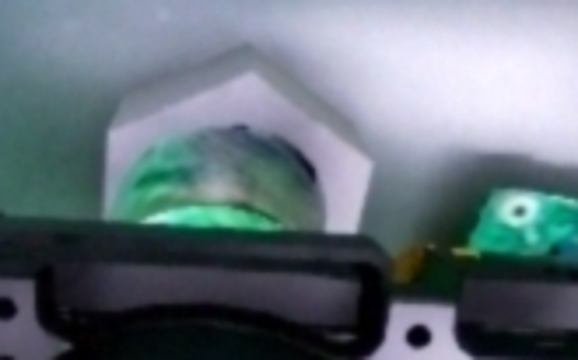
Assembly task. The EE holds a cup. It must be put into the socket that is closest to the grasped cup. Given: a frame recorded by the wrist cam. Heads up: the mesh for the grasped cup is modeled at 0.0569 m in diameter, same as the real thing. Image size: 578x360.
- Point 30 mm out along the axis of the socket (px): [229, 261]
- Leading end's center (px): [215, 226]
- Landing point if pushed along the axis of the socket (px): [216, 192]
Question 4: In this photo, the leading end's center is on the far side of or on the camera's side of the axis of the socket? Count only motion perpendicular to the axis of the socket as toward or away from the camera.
Camera's side
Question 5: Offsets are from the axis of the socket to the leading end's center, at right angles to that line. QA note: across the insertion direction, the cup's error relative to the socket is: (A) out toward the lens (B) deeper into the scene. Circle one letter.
A
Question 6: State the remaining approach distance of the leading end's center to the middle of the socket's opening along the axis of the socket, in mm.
Unclear from this far: probably 10 to 34 mm. A closer look would settle it.
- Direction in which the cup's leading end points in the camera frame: [0.11, -0.48, 0.87]
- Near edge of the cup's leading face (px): [215, 124]
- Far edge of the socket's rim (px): [228, 301]
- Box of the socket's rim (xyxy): [134, 124, 327, 301]
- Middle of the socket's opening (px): [229, 218]
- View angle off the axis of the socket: 23°
